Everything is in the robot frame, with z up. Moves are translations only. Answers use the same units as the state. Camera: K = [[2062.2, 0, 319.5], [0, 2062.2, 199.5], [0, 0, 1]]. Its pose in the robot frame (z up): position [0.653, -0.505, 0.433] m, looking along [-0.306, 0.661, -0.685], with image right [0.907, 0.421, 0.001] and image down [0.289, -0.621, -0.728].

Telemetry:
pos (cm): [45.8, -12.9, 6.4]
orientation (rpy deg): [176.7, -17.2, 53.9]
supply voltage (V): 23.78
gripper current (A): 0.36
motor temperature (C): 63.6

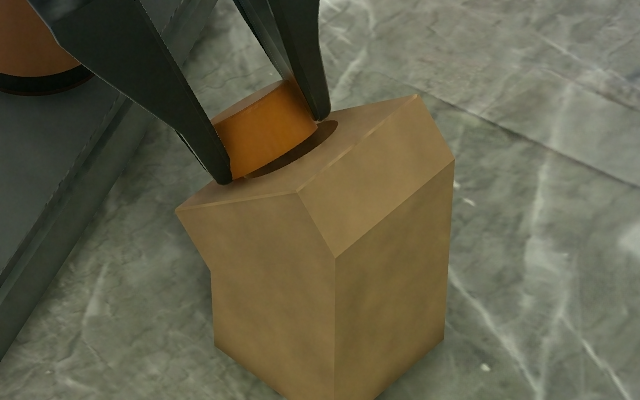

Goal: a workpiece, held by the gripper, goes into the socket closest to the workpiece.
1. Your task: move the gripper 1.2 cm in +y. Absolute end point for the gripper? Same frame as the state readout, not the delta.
[45.8, -11.7, 6.4]
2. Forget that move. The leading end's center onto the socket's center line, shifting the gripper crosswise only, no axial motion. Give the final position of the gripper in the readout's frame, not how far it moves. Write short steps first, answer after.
Now at [45.8, -12.9, 6.4]
Move by [0.3, 0.4, 0.2]
x: 45.8 + 0.3 = 46.1
y: -12.9 + 0.4 = -12.5
z: 6.4 + 0.2 = 6.6
Answer: [46.1, -12.5, 6.6]
